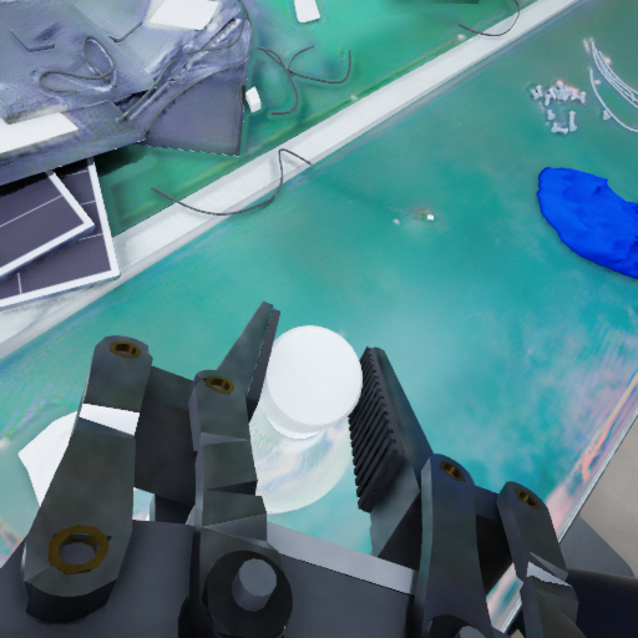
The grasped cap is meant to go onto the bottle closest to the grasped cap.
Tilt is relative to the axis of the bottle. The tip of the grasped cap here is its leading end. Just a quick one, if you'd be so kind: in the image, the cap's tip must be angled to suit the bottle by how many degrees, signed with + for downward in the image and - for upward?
+7°
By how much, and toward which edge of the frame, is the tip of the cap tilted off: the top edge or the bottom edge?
7° toward the top edge
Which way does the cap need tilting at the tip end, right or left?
Right
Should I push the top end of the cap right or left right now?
Left
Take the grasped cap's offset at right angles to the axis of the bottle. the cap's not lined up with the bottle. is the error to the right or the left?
to the left
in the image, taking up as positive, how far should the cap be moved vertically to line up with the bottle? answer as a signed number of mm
+1.3 mm
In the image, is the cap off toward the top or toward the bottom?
Bottom
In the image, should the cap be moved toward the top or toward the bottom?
Top
